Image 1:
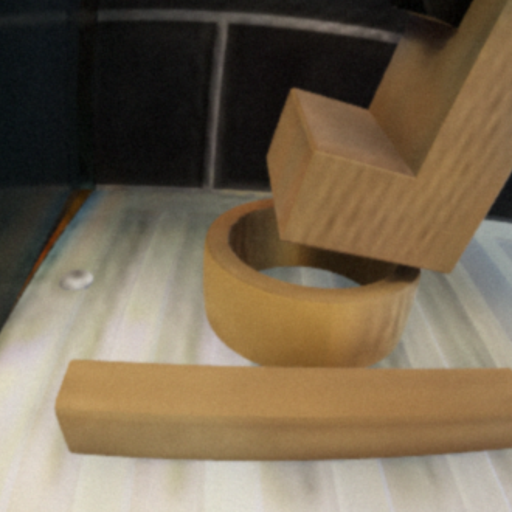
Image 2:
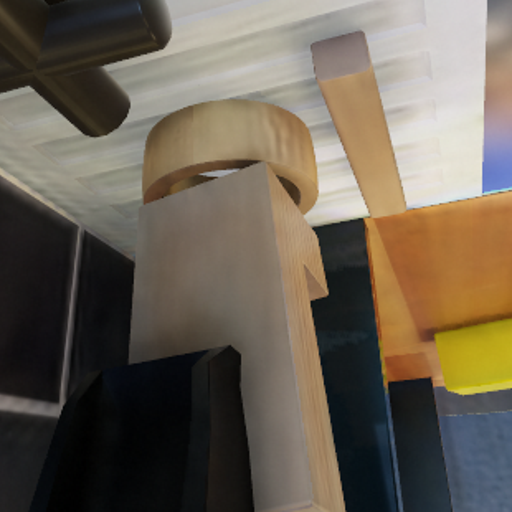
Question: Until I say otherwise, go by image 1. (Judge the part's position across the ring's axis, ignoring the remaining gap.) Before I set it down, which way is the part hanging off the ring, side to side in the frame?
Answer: Right

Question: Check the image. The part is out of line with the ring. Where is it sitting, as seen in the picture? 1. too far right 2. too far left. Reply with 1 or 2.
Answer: 1

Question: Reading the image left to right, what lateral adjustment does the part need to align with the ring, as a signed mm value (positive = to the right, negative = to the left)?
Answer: -5.6 mm

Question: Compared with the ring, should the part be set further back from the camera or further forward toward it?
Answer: Further back

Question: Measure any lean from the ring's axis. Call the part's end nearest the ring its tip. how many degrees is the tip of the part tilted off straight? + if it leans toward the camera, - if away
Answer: -3°

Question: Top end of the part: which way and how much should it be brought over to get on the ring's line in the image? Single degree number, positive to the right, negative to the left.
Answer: -12°
